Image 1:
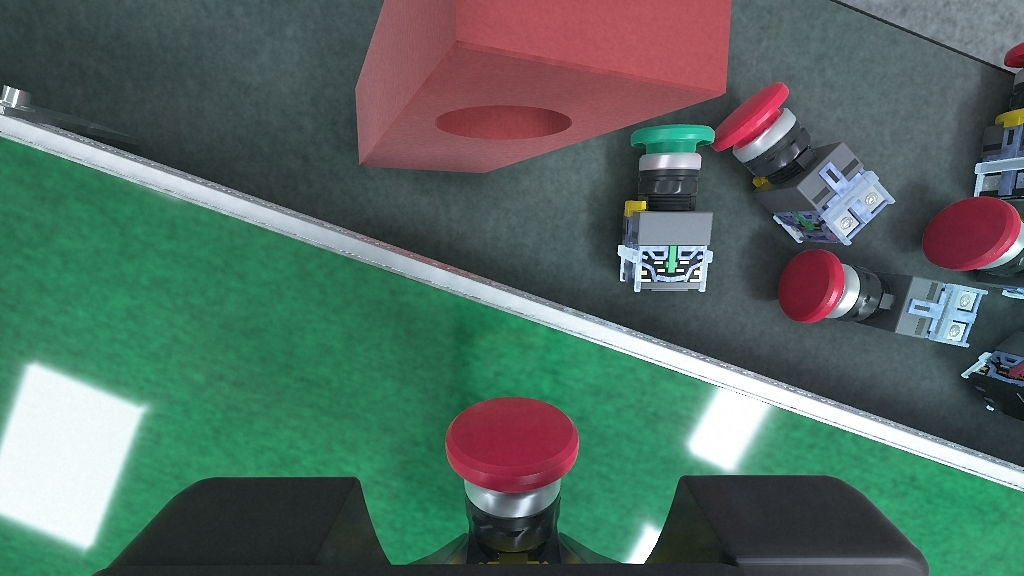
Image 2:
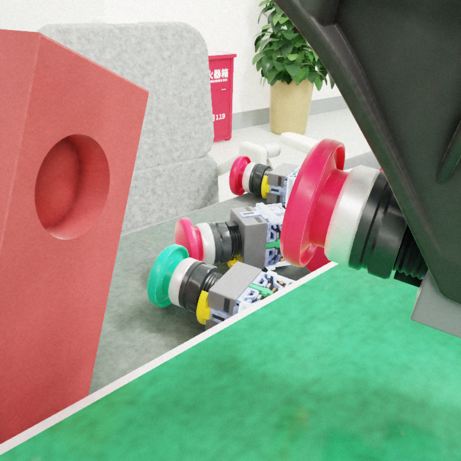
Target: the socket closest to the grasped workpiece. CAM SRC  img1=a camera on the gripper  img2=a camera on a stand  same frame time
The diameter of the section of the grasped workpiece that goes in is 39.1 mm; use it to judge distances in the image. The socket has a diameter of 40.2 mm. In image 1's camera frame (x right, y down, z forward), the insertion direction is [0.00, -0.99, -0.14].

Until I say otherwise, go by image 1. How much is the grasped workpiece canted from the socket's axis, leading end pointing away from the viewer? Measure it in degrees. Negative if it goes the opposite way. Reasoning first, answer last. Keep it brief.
If it were straight, the grasped workpiece would be seen about 116° from end-on
It's seen about 122° from end-on
Its rear end leans 122 - 116 = 6° away from the viewer, so its leading end points toward the viewer
Final answer: -6
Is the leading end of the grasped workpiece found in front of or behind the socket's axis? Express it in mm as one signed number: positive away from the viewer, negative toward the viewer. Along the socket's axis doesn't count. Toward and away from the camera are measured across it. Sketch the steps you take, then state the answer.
Image 1: leading end at [511, 422], socket at [503, 125]
Image 2: leading end at [298, 198], socket at [75, 187]
Let g be the gap along the axis, d the offset away from image 1's camera, and s the offset to the right in image 1
s ≈ 1.9 mm
In image 1 it looks 81.4 mm out along the axis: 0.97 g + 0.23 d = 81.4
In image 2 it looks -12.2 mm across the axis (down is positive): 0.89 d - 0.47 s = -12.2
Solving: g = 86.9 mm, d = -12.7 mm
Final answer: -12.7
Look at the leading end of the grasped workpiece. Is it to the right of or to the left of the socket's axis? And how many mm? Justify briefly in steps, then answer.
Leading end at [511, 422], socket at [503, 125]
Gap along the axis ≈ 86.6 mm
Pushed straight in, it lands at [510, 113]
Its miss has a component of 6.9 px to the right
Scale that way ≈ 3.57 px/mm
Offset = 6.9 / 3.57 = 1.9 mm
Final answer: 1.9 mm right
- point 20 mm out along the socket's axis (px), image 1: [504, 194]
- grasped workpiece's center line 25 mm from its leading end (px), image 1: [512, 494]
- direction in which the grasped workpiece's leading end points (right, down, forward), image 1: [-0.01, -0.97, -0.25]
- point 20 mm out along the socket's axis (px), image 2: [118, 197]
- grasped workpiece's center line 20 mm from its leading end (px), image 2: [363, 218]
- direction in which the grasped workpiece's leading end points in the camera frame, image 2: [-0.89, -0.31, 0.33]
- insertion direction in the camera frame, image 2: [-0.90, -0.22, 0.38]
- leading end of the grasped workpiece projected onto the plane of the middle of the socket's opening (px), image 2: [75, 153]
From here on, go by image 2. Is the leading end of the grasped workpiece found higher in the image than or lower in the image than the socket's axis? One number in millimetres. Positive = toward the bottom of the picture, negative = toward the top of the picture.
-12.3
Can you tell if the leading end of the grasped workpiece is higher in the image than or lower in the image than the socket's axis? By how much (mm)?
12.3 mm higher
